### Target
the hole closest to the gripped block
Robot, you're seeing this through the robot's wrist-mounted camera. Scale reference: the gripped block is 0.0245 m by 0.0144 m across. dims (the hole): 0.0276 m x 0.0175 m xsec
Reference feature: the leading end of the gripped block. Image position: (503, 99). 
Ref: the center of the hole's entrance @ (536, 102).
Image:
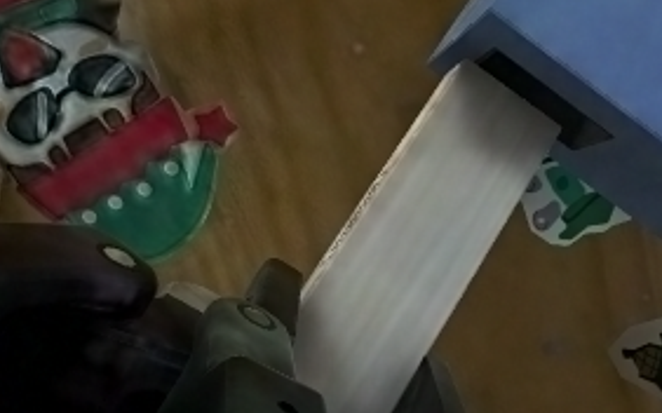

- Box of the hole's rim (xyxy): [468, 50, 609, 147]
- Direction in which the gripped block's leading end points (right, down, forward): [0.52, -0.79, 0.31]
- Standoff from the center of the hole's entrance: 1.3 mm
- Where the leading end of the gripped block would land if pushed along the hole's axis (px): (506, 94)
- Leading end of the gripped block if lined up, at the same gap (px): (533, 107)
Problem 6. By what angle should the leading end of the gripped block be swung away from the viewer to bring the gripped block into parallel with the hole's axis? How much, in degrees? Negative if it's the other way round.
1
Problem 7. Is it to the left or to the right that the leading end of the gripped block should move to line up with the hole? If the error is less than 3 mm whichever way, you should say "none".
Right
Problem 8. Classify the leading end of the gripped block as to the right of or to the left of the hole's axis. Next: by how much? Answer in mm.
Left, 6.0 mm
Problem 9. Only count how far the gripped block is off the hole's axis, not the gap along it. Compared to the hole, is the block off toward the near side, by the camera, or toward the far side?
Toward the far side, 4.7 mm.
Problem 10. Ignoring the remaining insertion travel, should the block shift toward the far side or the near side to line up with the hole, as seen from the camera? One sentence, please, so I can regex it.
It should shift toward the near side.
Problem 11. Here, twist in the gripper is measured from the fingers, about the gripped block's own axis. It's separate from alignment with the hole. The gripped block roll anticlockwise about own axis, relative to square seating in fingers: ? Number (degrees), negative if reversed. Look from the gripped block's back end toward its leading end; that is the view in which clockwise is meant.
2
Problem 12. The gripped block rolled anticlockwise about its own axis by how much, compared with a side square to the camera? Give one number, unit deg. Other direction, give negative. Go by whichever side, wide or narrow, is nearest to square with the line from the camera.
-10
